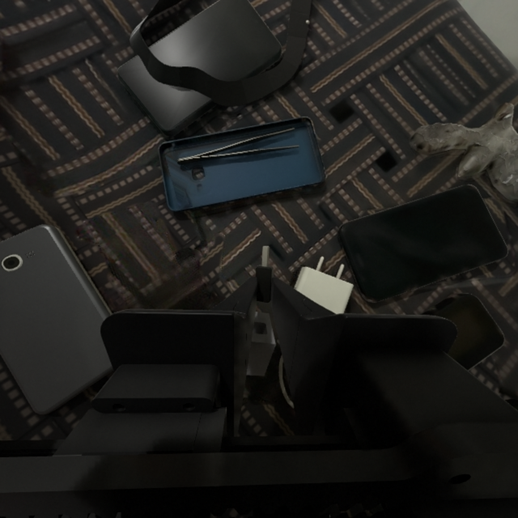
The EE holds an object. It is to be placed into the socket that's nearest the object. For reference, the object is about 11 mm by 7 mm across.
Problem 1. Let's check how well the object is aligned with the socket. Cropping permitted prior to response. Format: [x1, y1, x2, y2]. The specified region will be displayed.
[200, 200, 340, 340]
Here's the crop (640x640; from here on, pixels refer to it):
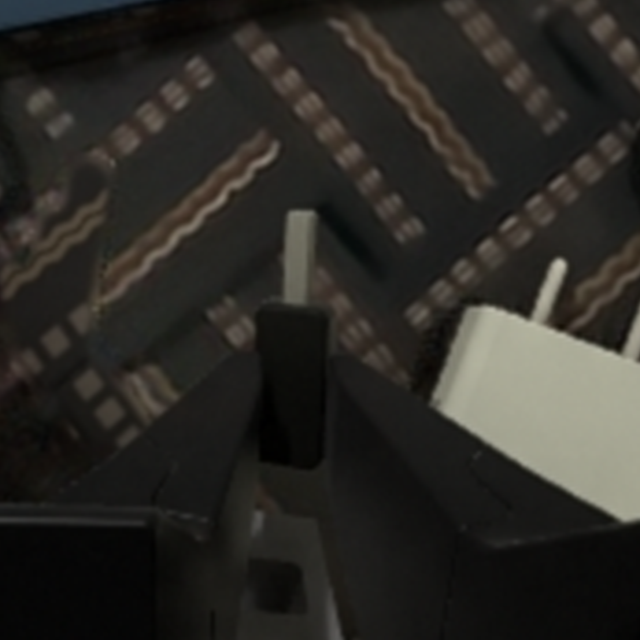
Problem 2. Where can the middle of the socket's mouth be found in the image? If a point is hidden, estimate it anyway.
(258, 583)
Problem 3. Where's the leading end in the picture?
(288, 460)
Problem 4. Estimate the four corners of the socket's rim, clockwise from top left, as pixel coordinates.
(210, 552), (300, 562), (310, 616), (211, 606)
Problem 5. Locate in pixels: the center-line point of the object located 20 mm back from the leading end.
(295, 329)
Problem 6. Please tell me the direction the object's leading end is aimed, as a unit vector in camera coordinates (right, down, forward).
[-0.04, 0.99, 0.15]
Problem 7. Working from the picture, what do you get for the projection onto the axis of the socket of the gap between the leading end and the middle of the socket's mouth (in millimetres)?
16.8
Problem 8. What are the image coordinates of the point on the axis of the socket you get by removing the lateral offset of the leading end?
(286, 492)
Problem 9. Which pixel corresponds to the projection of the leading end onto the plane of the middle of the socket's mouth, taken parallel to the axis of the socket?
(263, 546)
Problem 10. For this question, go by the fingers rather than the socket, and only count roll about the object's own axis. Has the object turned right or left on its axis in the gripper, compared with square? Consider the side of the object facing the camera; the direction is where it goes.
Left
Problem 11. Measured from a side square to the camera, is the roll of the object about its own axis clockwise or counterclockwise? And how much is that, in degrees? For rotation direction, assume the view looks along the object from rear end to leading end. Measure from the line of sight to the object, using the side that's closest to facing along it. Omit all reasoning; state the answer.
16° clockwise
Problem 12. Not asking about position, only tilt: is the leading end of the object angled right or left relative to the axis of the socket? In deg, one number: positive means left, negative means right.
-13
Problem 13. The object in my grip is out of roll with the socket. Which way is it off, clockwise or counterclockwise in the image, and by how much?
Clockwise, by 25°.
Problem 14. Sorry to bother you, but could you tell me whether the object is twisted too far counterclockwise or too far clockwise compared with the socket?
Clockwise
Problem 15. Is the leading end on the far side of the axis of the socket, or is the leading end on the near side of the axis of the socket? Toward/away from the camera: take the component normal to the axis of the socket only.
Far side
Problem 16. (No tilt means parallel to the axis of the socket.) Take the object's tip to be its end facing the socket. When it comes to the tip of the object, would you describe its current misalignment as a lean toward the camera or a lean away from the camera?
Toward
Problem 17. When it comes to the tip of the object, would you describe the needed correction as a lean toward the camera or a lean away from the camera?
Away
